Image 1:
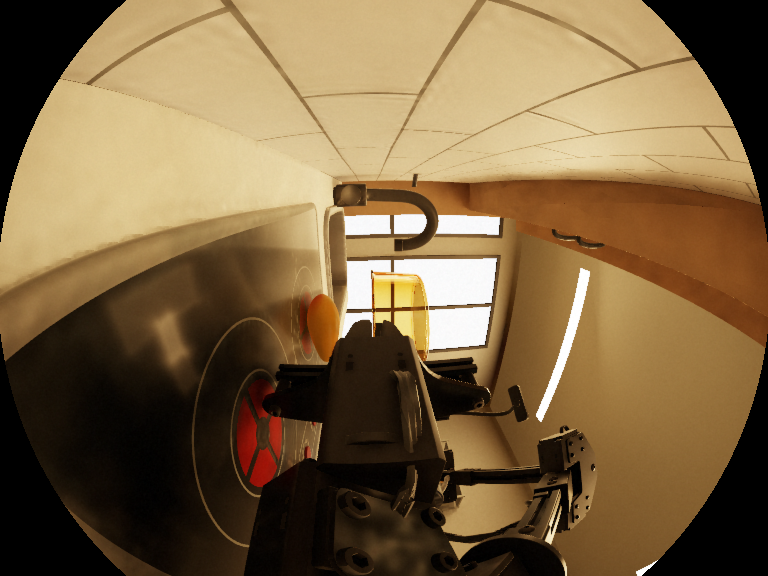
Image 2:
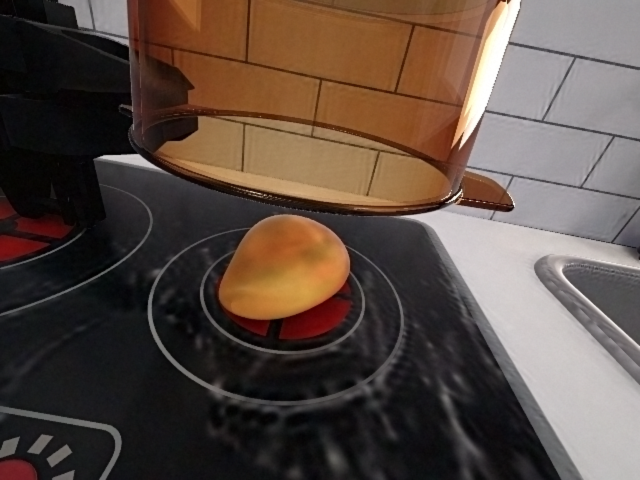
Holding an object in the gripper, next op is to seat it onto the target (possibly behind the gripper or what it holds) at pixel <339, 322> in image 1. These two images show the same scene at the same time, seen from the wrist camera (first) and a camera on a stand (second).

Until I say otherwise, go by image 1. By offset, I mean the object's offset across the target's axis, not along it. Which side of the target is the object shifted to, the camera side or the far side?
The far side, 1.8 mm.

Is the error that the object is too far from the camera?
Yes

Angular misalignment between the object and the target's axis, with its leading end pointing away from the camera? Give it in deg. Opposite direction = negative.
0

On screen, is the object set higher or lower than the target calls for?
lower

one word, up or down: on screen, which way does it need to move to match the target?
up

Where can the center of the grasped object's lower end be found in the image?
(372, 323)

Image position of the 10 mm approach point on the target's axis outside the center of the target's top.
(351, 322)

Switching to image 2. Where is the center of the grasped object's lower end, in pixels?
(306, 148)

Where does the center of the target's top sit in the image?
(293, 225)

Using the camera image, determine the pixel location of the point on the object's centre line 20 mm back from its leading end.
(318, 67)

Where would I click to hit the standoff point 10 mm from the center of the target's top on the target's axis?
(297, 198)

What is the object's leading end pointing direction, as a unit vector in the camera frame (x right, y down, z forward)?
[-0.17, 0.85, 0.50]

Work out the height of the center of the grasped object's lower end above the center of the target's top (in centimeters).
2.65

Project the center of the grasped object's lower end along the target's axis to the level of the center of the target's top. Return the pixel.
(294, 229)

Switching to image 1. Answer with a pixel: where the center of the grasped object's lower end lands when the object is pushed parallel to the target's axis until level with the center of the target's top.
(339, 324)

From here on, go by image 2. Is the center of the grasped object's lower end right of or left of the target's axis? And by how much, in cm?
0.06 cm right
